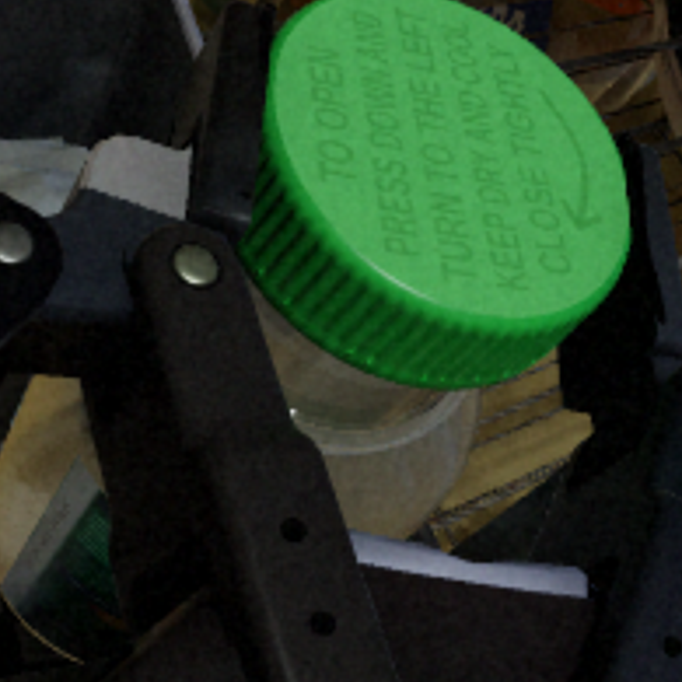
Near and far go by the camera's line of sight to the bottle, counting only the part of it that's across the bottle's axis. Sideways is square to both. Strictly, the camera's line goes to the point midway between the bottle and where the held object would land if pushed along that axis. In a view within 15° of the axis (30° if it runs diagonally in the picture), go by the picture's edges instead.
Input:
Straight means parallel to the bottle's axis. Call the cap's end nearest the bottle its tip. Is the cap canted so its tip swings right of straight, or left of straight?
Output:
Left

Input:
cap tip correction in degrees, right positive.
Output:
4

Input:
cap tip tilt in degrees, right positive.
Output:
-4

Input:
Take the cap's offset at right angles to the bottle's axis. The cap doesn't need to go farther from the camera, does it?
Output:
Yes, it does.

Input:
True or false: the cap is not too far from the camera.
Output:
True
